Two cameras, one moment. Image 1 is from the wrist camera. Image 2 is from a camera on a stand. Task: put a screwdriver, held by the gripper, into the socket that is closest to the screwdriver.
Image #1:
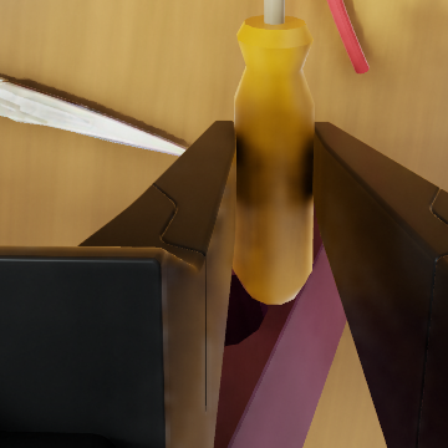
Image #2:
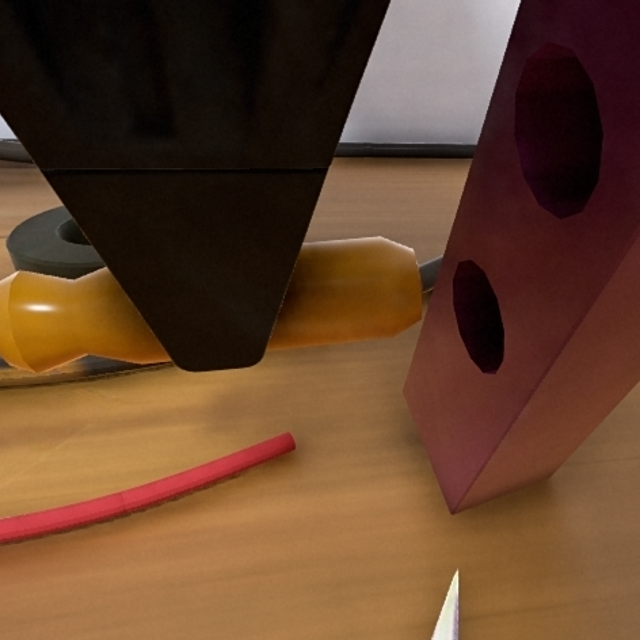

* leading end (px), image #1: (271, 286)
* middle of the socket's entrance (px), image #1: (225, 308)
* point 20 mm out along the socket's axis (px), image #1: (203, 228)
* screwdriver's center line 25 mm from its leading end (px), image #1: (272, 178)
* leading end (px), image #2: (422, 284)
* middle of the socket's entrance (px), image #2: (477, 317)
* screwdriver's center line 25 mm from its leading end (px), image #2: (261, 299)
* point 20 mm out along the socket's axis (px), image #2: (353, 346)
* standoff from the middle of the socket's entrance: 4.8 mm
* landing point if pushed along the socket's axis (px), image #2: (448, 279)
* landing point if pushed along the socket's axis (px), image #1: (275, 305)
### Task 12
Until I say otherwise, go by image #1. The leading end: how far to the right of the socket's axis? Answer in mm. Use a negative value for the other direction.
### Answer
10.7
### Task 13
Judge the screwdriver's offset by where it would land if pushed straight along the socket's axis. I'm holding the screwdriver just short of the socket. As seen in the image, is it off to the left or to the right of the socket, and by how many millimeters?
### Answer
To the right, 10.7 mm
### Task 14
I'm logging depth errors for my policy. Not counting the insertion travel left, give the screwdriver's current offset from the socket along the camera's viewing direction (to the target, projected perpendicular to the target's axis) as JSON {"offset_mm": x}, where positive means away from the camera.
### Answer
{"offset_mm": -3.4}
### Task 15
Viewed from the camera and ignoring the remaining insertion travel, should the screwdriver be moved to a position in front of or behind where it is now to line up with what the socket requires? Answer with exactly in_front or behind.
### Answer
behind
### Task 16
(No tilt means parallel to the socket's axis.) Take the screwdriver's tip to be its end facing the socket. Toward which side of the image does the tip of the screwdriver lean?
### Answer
Left
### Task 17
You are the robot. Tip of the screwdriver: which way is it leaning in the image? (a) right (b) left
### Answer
b
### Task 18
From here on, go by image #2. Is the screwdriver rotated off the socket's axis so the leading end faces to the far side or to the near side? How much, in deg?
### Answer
12° to the near side
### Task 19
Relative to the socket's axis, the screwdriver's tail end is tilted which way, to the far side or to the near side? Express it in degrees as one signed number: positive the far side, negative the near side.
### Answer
12
